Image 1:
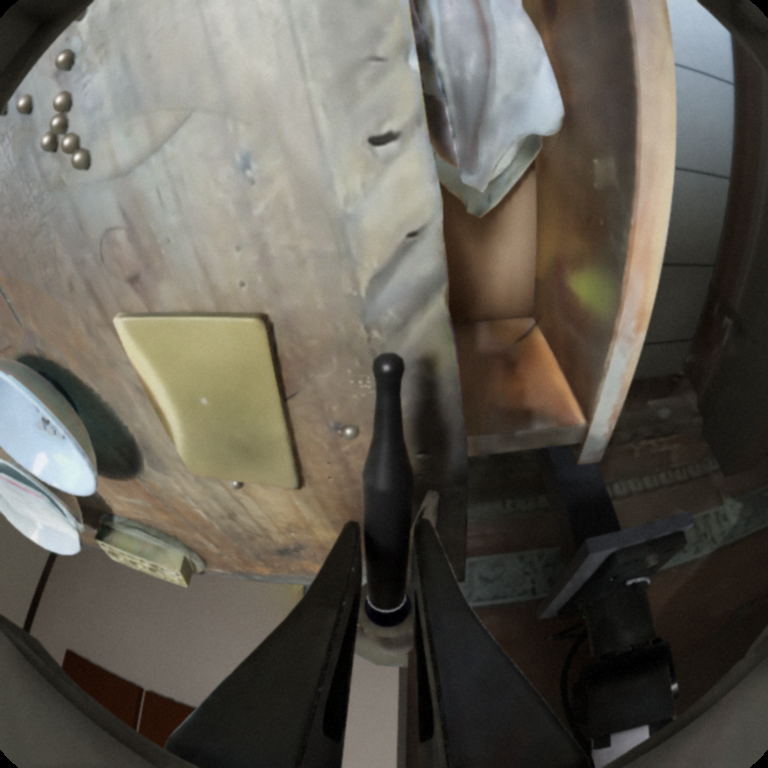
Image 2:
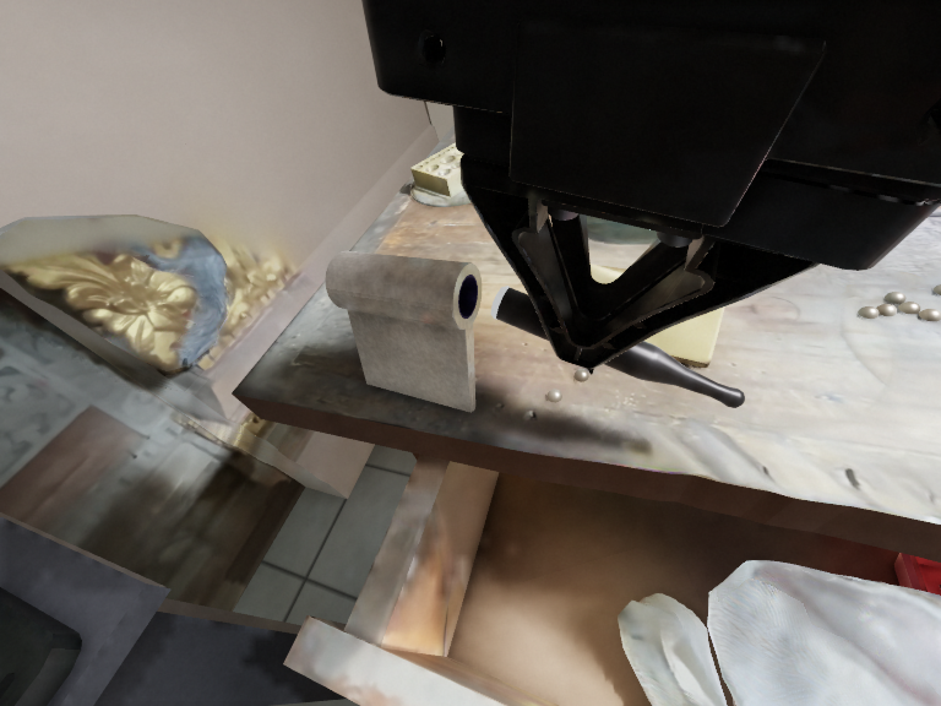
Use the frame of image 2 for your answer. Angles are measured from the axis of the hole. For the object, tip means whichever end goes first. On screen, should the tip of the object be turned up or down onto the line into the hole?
down

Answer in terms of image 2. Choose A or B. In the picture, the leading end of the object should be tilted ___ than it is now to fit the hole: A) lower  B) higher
A

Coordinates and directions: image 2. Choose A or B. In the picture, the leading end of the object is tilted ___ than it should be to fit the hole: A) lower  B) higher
B

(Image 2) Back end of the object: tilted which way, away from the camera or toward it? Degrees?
Away from the camera, 9°

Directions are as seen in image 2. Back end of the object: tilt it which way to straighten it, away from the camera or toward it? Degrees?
Toward the camera, 9°

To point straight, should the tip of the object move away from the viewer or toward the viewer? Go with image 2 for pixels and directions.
away
